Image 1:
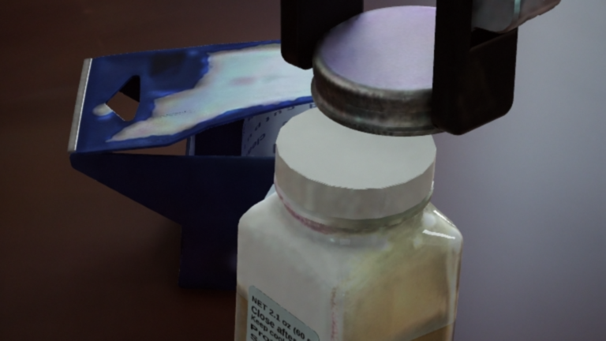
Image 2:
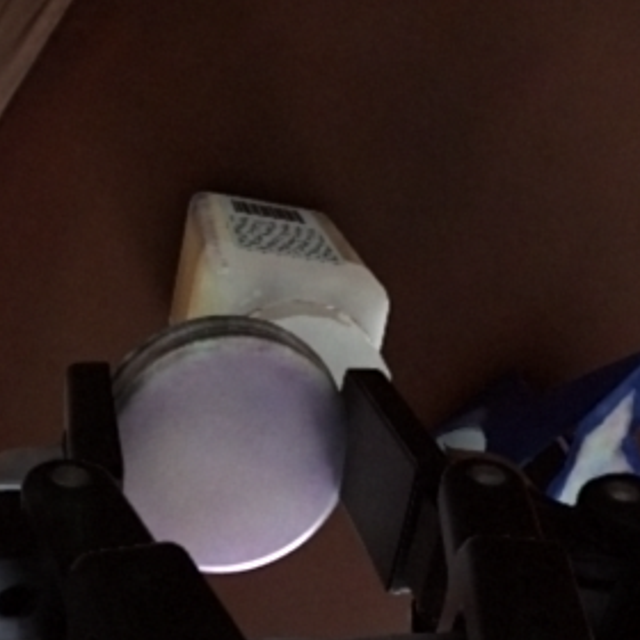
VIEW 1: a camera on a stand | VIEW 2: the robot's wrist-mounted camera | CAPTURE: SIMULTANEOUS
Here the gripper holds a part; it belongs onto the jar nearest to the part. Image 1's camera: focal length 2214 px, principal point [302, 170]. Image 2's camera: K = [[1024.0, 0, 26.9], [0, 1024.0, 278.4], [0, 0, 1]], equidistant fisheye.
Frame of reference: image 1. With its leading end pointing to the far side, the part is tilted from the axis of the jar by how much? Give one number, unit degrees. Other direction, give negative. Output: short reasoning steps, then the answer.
If it were straight, the part would be seen about 59° from end-on
It's seen about 61° from end-on
Its rear end leans 61 - 59 = 2° to the far side, so its leading end points to the near side
So: -2
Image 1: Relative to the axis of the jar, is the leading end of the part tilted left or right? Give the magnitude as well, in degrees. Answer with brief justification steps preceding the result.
Leading end at [408, 88]
10 mm back along its center line: [406, 50]
If it were straight, that would be at [411, 50]
The difference has a component of 4.2 px left
At about 4.42 px/mm, that's 4.2 / 4.42 = 1.0 mm
Its rear end leans asin(1.0 / 10) = 6° that way, so its leading end points right
So: 6 degrees right
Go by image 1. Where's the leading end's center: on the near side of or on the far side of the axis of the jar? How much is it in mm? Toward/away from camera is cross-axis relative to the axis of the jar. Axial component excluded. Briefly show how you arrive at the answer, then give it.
Image 1: leading end at [408, 88], jar at [356, 144]
Image 2: leading end at [218, 436], jar at [299, 408]
Let g be the gap along the axis, d the offset away from image 1's camera, and s the offset to the right in image 1
s ≈ 11.2 mm
In image 1 it looks 13.6 mm out along the axis: 0.85 g + 0.53 d - 0.01 s = 13.6
In image 2 it looks -0.2 mm out along the axis: 0.42 g + 0.88 d + 0.23 s = -0.2
Solving: g = 25.8 mm, d = -15.5 mm
So: 15.5 mm to the near side
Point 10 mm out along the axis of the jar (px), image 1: [358, 109]
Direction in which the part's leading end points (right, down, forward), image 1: [0.05, 0.85, 0.52]
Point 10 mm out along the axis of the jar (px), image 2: [306, 428]
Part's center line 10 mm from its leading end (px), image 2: [228, 460]
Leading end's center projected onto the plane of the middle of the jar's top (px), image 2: [209, 381]
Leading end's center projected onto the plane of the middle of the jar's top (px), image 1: [400, 183]
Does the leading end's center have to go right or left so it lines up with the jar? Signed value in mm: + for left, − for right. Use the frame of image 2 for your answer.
-15.8
